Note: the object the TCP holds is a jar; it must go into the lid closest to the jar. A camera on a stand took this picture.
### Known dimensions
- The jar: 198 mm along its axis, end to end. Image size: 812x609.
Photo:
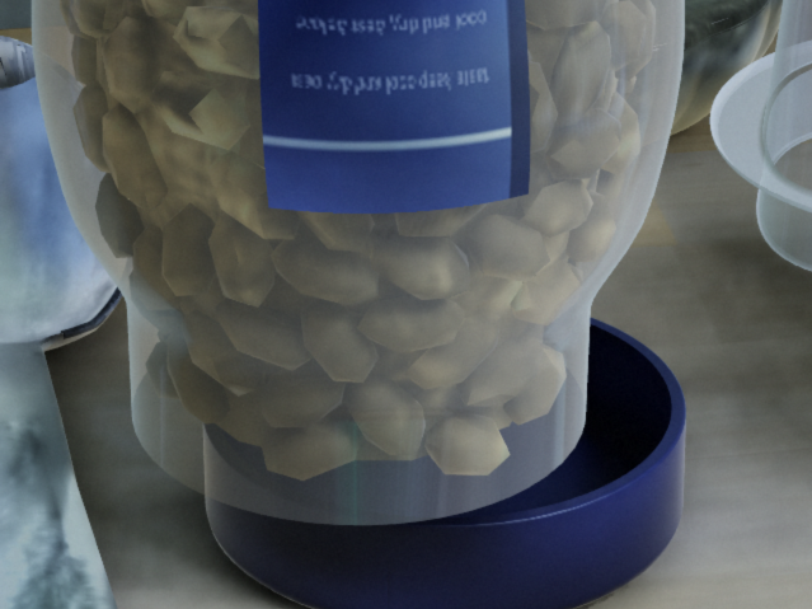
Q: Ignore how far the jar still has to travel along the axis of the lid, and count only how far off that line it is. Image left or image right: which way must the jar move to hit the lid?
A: Image right
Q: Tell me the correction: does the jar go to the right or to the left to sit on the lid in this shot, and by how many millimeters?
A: To the right, 11.5 millimeters
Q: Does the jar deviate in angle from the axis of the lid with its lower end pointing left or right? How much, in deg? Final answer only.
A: 0 degrees
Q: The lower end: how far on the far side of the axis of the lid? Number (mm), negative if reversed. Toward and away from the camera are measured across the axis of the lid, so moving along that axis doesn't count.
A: -6.4
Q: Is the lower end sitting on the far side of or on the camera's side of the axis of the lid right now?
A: Camera's side
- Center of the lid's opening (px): (444, 402)
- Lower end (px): (359, 411)
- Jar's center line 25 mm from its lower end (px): (357, 245)
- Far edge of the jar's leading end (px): (361, 305)
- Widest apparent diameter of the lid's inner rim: 451 px
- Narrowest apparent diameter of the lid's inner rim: 218 px
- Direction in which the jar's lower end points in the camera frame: [-0.02, 0.87, 0.49]
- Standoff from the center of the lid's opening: 2.3 mm
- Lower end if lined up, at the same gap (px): (444, 387)
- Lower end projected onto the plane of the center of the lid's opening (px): (360, 426)
